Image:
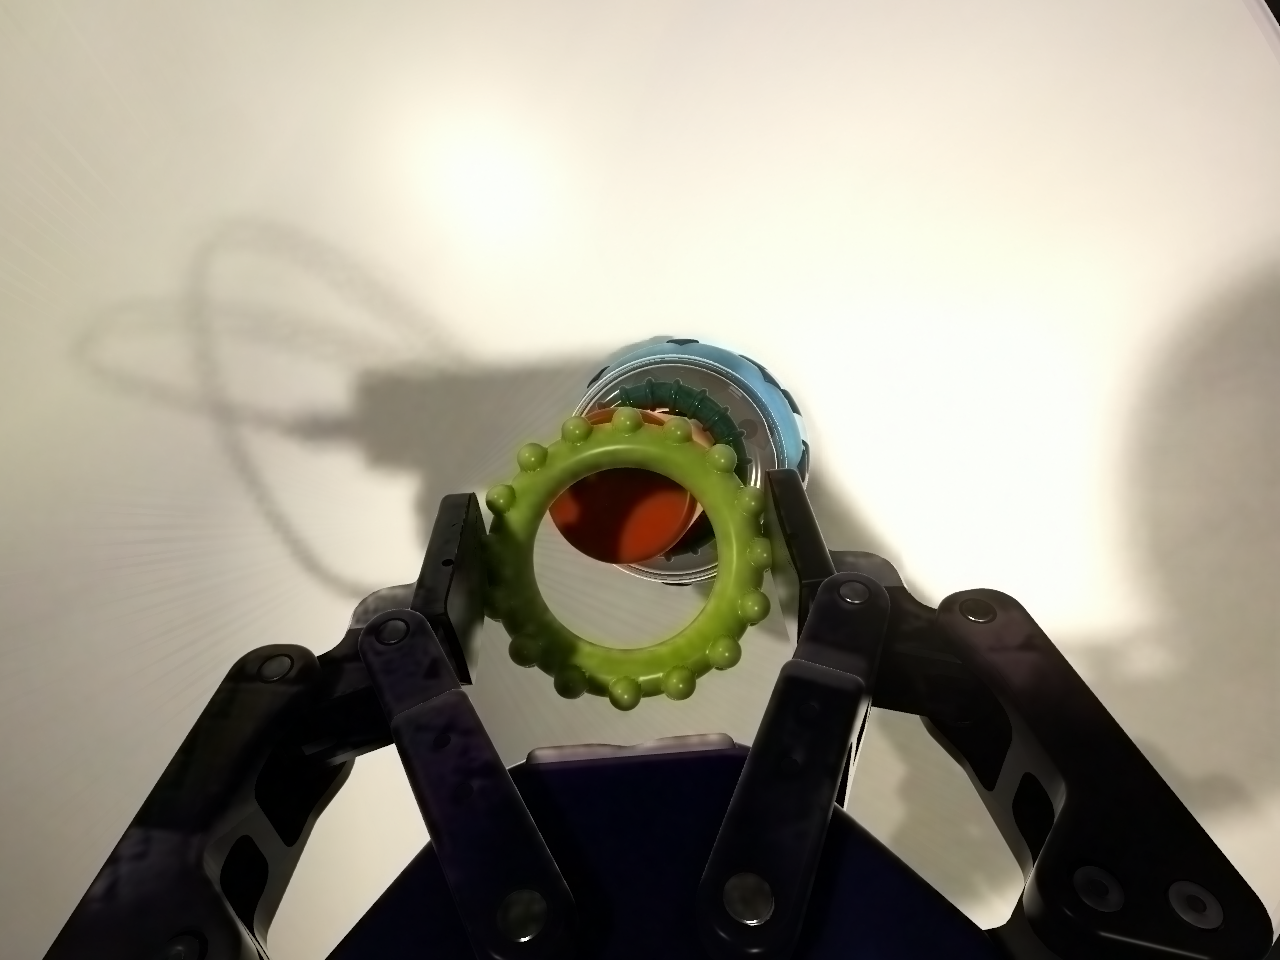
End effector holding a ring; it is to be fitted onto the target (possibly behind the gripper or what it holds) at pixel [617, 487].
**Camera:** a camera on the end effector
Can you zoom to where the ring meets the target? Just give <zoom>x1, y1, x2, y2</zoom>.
<zoom>370, 320, 790, 740</zoom>
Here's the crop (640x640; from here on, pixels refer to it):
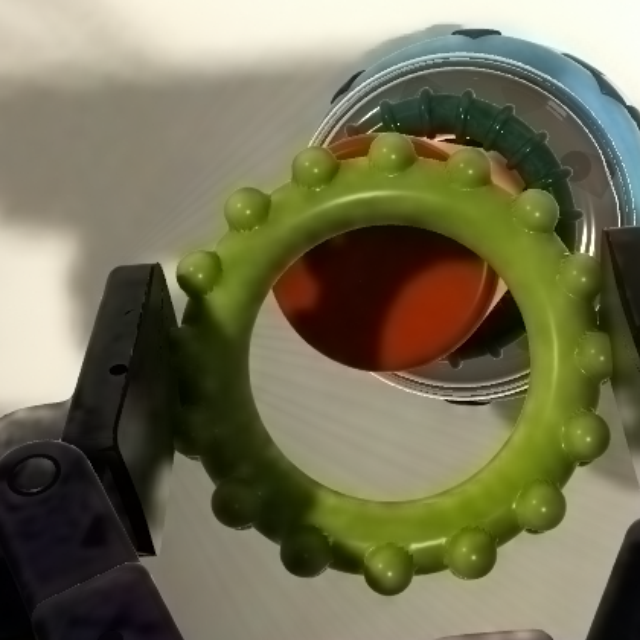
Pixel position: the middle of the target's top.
(377, 255)
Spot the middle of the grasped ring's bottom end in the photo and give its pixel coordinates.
(391, 366)
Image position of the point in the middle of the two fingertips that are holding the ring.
(383, 268)
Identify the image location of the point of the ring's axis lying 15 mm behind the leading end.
(388, 350)
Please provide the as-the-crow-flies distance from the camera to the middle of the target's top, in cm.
19.5 cm
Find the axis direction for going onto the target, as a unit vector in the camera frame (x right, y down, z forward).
[0.18, -0.07, 0.98]
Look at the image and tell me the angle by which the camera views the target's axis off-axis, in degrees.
13°
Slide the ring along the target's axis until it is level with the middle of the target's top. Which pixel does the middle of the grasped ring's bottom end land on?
(407, 352)
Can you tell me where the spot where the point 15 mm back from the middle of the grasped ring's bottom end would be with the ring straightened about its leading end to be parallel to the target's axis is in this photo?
(369, 384)
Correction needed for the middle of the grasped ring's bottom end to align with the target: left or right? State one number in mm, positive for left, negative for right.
5
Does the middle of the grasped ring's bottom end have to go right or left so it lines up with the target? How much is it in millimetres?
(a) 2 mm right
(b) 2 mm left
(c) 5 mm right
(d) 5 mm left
d
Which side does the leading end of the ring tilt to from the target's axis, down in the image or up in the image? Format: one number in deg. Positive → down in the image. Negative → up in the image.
18
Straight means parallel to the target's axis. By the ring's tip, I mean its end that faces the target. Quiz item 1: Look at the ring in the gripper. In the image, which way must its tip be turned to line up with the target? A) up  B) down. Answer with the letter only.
A
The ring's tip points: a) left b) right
a
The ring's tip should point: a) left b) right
b
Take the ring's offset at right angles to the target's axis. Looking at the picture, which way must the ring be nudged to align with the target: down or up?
Up
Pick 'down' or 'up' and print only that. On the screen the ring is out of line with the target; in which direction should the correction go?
up
